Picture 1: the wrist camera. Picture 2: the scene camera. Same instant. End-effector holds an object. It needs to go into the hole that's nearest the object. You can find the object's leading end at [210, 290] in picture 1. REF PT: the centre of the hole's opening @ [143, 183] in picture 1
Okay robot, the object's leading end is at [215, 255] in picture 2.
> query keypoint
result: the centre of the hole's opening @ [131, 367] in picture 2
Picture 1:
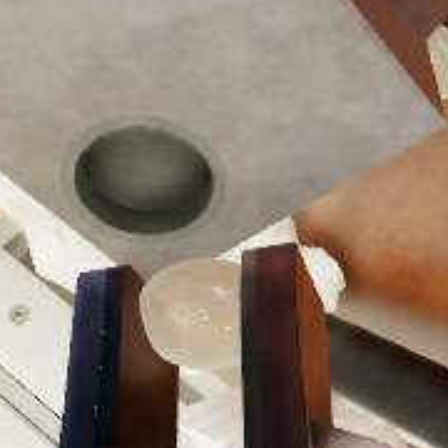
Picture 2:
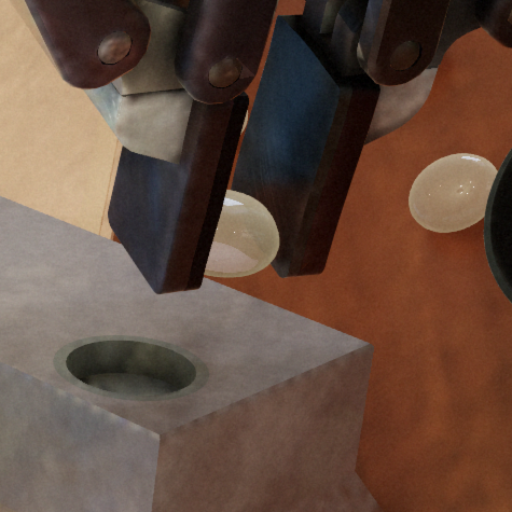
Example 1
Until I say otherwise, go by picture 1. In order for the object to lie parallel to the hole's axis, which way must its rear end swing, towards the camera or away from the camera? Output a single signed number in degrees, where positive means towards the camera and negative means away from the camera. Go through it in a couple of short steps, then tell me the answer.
Leading end at [210, 290]
10 mm back along its center line: [206, 351]
If it were straight, that would be at [205, 345]
The difference has a component of 6.9 px away from the camera
At about 4.9 px/mm, that's 6.9 / 4.9 = 1.4 mm
Its rear end leans asin(1.4 / 10) = 8° that way, so its leading end points towards the camera
Answer: 8
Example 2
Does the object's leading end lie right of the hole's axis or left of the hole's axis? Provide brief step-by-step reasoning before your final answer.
Leading end at [210, 290], hole at [143, 183]
Gap along the axis ≈ 20.8 mm
Pushed straight in, it lands at [217, 194]
Its miss has a component of 74.0 px right
Scale that way ≈ 6.46 px/mm
Offset = 74.0 / 6.46 = 11.5 mm
Answer: Right
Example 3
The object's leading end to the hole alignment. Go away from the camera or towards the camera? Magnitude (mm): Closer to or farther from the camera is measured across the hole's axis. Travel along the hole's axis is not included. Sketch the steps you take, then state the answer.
Picture 1: leading end at [210, 290], hole at [143, 183]
Picture 2: leading end at [215, 255], hole at [131, 367]
Let g be the gap along the axis, d the offset away from picture 1's camera, and s the offset to the right in picture 1
s ≈ 11.5 mm
In picture 1 it looks 12.9 mm out along the axis: 0.64 g + 0.77 d - 0.05 s = 12.9
In picture 2 it looks 19.3 mm out along the axis: 0.91 g - 0.41 d + 0.04 s = 19.3
Solving: g = 20.8 mm, d = 0.2 mm
Answer: 0.2 mm towards
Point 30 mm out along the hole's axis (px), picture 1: [118, 329]
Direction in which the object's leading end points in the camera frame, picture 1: [0.01, -0.79, 0.61]
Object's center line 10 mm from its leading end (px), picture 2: [225, 201]
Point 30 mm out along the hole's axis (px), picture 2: [150, 195]
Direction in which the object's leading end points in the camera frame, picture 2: [-0.11, 0.86, 0.50]
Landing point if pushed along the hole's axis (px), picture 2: [200, 373]
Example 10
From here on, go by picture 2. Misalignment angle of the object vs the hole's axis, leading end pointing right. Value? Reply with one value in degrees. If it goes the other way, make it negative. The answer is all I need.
-2
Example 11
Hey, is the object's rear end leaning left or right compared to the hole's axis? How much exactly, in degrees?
2° right
